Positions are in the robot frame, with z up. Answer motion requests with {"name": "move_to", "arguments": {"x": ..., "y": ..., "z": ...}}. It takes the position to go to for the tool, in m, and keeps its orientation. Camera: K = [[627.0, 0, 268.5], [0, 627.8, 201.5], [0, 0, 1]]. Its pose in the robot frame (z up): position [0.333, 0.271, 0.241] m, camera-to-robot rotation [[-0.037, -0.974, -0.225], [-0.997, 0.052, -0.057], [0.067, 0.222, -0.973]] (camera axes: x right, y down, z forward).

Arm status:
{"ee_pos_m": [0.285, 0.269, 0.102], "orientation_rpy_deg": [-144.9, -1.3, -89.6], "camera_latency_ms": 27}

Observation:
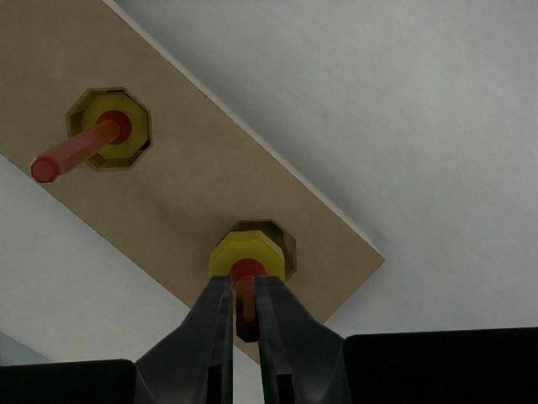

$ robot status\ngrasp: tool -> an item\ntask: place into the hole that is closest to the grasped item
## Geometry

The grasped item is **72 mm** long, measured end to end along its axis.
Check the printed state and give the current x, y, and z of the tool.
[0.285, 0.269, 0.102]
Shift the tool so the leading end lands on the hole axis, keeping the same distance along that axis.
{"name": "move_to", "arguments": {"x": 0.282, "y": 0.266, "z": 0.102}}
